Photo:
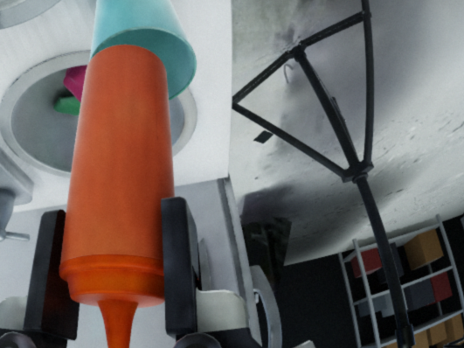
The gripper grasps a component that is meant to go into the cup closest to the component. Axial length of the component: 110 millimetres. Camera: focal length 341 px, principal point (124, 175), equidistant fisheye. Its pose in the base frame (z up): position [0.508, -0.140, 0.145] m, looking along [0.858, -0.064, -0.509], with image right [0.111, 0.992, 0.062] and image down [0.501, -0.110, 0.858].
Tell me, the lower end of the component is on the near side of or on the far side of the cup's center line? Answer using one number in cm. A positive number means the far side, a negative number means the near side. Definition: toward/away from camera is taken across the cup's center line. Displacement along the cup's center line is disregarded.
-0.29

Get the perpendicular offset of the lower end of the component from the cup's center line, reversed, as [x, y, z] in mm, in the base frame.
[2.9, 7.4, 0.0]

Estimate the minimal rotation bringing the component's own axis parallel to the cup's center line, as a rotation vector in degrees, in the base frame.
[-5, 1, 0]

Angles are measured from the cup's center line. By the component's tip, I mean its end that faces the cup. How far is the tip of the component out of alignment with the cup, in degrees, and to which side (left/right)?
5.2 degrees, right

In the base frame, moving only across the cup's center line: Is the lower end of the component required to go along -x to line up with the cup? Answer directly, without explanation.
No

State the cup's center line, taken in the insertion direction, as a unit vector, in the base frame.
[0.00, 0.00, -1.00]

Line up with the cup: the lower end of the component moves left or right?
Right
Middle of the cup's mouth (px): (143, 71)
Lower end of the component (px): (126, 74)
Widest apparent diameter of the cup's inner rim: 103 px
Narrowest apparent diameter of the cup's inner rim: 76 px
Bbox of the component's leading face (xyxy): [86, 42, 166, 101]
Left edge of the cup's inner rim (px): (91, 77)
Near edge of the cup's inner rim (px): (138, 29)
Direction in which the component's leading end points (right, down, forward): [0.03, -0.86, 0.51]
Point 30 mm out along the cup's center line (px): (150, 124)
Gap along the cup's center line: 0.40 cm
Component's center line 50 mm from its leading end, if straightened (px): (136, 177)
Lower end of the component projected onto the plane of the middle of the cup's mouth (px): (125, 68)
